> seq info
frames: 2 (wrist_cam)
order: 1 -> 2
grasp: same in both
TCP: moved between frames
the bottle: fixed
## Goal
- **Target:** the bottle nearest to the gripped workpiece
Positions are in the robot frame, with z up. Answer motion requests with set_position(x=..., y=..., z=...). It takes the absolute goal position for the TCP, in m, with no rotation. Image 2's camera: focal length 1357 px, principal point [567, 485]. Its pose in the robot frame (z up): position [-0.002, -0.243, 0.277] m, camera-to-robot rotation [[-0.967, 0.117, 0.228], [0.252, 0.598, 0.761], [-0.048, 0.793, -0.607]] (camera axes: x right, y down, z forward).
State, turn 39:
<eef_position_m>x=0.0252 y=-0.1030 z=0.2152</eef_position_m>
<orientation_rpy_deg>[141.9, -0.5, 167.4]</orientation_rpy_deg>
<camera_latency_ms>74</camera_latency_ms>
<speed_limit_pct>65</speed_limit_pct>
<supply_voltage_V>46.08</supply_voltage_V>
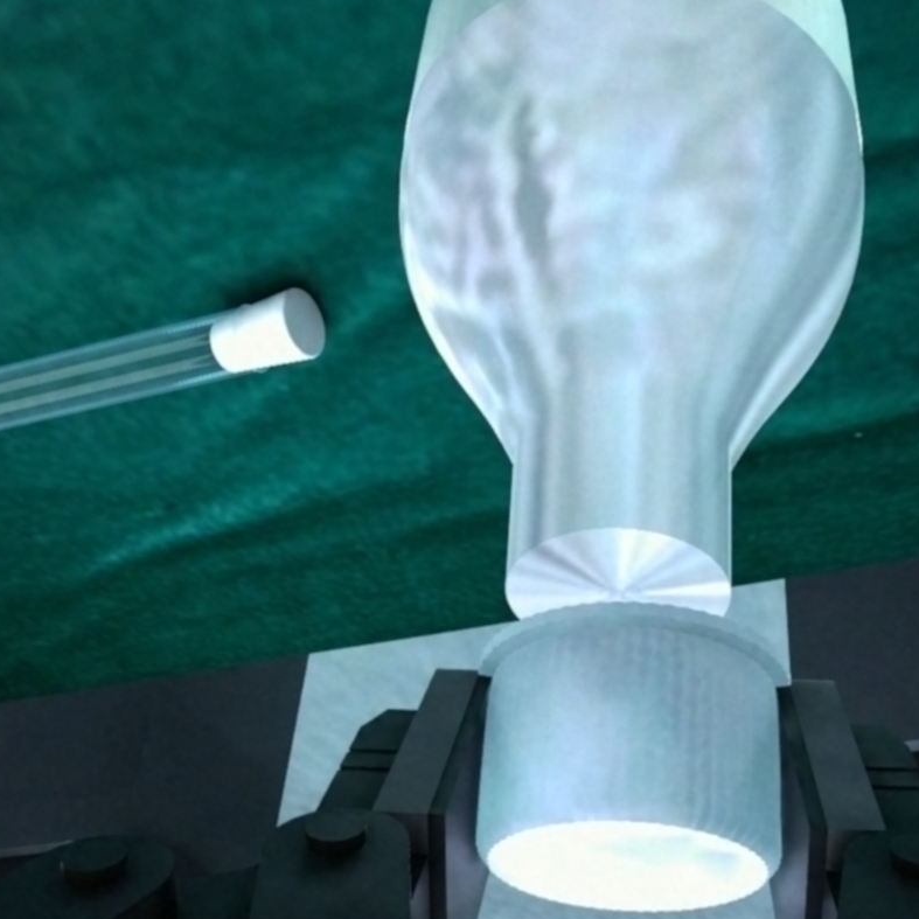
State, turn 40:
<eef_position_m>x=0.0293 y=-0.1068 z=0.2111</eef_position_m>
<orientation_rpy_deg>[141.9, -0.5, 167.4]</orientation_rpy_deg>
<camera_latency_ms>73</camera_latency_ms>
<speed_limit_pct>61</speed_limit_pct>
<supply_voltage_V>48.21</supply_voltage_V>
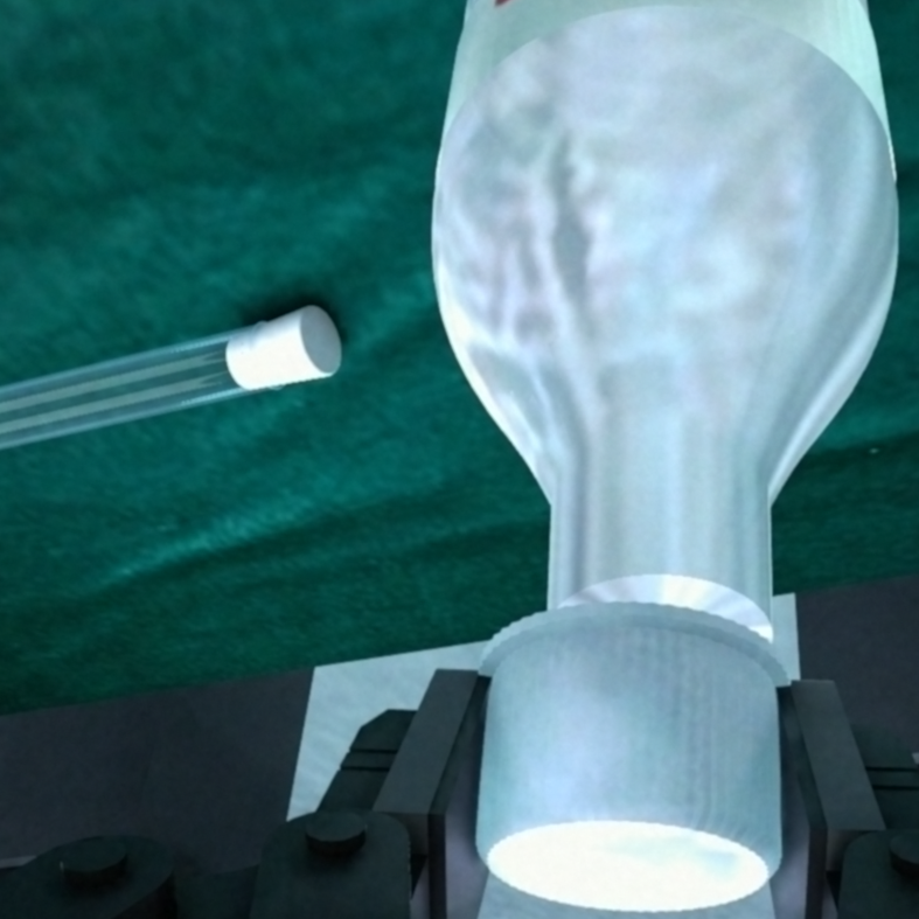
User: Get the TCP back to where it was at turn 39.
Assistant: set_position(x=0.0252, y=-0.1030, z=0.2152)
